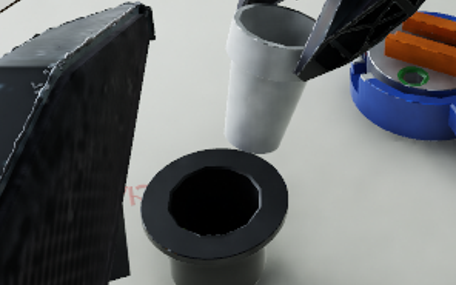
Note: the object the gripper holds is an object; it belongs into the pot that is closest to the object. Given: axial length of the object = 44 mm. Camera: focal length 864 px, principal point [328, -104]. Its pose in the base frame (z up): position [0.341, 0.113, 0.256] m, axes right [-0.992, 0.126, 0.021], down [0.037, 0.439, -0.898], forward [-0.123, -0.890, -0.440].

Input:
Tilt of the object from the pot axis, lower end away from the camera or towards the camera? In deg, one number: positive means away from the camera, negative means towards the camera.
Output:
-8

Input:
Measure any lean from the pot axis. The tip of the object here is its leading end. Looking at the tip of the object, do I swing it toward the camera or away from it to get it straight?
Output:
Away

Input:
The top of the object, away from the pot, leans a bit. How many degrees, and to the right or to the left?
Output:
14° to the right

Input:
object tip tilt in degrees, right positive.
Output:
-14

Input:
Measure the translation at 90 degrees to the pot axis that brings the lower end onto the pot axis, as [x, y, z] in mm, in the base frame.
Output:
[13.6, 14.3, 0.0]

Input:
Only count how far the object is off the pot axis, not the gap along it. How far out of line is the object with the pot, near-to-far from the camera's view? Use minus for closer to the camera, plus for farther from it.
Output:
+14.3 mm

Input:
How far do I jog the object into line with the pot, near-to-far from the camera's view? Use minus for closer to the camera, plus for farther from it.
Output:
-14.3 mm

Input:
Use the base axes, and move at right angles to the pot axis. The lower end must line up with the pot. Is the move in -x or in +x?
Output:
+x

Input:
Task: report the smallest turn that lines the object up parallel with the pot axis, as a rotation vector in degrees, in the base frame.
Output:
[-8, 14, 0]

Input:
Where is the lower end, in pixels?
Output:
[252, 137]

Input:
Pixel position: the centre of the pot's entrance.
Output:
[215, 199]

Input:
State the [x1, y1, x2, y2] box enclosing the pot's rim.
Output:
[169, 167, 259, 234]

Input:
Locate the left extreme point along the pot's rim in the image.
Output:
[169, 202]

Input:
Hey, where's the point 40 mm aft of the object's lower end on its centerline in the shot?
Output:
[278, 36]

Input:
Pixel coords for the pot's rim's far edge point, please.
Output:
[214, 166]

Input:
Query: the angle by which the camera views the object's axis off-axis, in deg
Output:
58 deg

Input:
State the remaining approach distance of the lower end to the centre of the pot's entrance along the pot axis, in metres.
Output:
0.0132 m

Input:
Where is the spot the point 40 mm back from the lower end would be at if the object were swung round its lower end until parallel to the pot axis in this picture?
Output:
[250, 43]

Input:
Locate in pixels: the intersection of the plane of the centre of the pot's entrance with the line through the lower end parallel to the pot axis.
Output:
[252, 166]

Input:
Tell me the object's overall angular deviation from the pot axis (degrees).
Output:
16 deg
